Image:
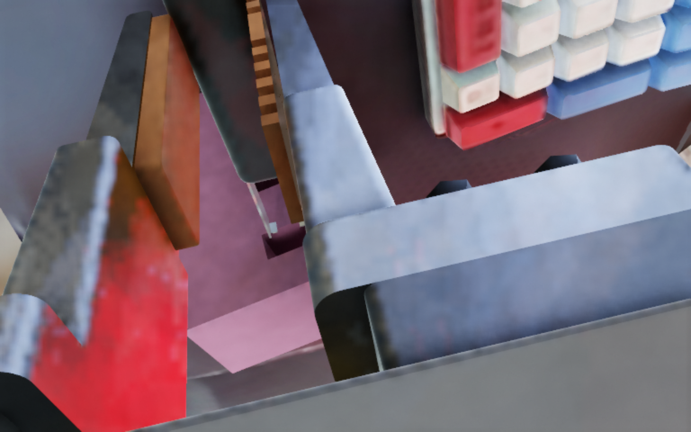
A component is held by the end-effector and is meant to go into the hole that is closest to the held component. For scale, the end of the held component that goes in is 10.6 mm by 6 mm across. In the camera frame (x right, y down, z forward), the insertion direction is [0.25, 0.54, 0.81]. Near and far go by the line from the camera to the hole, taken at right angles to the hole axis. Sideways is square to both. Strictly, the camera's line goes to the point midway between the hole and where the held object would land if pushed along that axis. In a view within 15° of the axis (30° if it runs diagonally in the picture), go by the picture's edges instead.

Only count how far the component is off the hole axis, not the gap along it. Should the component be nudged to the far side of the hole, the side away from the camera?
No
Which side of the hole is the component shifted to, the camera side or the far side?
The far side, 2 mm.
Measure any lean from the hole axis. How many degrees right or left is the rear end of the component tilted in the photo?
6.4° right.
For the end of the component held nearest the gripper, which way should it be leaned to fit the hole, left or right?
left
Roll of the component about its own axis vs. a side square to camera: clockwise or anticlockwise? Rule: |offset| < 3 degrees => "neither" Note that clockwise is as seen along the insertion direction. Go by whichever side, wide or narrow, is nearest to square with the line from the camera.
Clockwise
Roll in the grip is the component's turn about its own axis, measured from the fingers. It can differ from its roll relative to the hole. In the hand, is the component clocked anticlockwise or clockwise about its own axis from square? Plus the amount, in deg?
0.7 degrees anticlockwise
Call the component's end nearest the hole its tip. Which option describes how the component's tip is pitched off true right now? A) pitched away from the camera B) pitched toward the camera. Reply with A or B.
A
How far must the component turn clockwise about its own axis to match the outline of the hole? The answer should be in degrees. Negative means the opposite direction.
-5.0
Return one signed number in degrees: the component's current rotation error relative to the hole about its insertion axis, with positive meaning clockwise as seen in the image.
5.0
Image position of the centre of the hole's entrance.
(287, 238)
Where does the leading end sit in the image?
(288, 224)
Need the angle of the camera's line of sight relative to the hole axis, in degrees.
37.2
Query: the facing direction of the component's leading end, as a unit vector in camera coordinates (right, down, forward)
[0.09, 0.50, 0.86]
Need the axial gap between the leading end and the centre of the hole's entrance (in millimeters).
2
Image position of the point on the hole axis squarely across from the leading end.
(284, 233)
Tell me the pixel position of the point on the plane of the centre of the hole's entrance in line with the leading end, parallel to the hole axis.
(290, 229)
